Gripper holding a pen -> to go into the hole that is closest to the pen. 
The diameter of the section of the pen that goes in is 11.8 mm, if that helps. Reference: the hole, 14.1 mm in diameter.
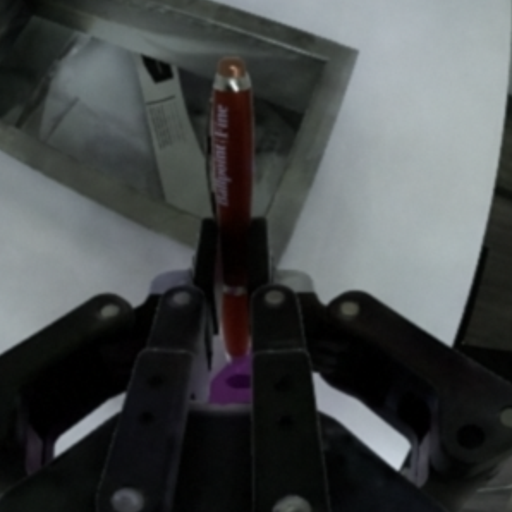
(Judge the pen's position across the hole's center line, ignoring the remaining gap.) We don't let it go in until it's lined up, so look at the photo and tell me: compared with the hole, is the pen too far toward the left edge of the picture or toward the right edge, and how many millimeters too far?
Toward the left edge, 1.9 mm

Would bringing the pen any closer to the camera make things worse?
No

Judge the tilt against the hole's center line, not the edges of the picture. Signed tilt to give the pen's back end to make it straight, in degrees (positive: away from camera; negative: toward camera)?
+27°
